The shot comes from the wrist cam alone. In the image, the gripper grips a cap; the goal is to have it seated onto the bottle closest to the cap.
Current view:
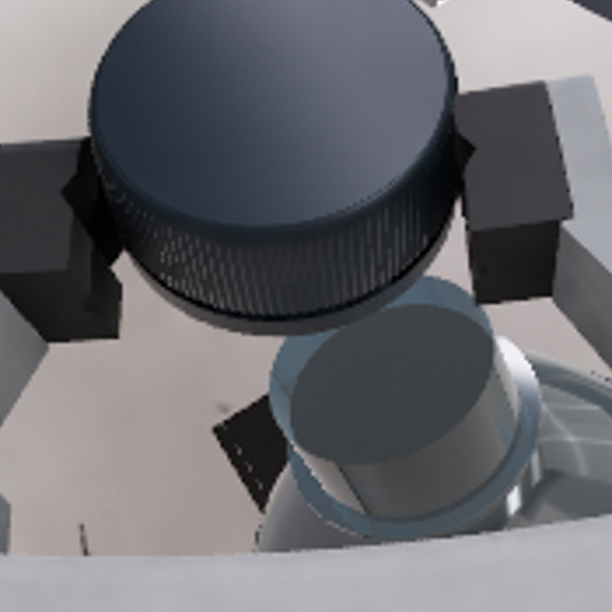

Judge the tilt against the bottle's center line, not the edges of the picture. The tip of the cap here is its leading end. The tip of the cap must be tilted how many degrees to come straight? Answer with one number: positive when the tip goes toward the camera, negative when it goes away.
+15.4°
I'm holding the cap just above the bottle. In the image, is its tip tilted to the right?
No
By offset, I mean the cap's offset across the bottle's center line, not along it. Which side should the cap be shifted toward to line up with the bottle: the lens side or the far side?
the far side
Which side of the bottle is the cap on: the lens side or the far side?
the lens side
